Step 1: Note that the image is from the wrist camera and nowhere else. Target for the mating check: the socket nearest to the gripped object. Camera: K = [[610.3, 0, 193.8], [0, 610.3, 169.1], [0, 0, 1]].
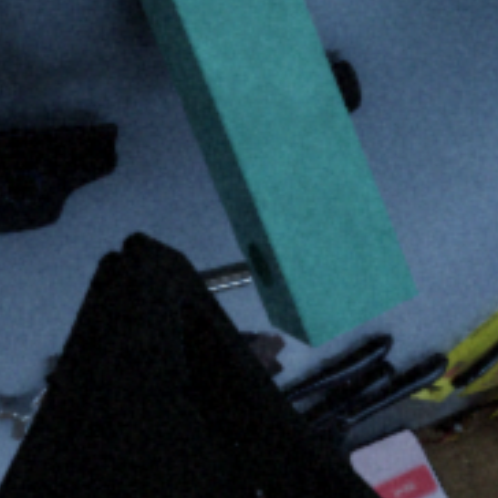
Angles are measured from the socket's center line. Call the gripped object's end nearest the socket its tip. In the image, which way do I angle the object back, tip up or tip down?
Tip up
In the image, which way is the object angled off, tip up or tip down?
Tip down
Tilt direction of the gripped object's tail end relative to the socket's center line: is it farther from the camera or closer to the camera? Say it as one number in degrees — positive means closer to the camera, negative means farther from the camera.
-1
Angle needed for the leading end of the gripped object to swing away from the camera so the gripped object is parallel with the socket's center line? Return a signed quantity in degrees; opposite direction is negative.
1
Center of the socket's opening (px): [259, 265]
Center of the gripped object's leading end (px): [249, 272]
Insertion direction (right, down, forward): [0.90, -0.37, 0.24]
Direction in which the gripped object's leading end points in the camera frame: [0.96, -0.19, 0.19]
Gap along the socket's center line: 2 mm
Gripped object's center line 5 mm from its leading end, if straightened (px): [227, 282]
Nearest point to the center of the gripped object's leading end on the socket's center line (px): [250, 269]
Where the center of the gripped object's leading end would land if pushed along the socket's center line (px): [258, 268]
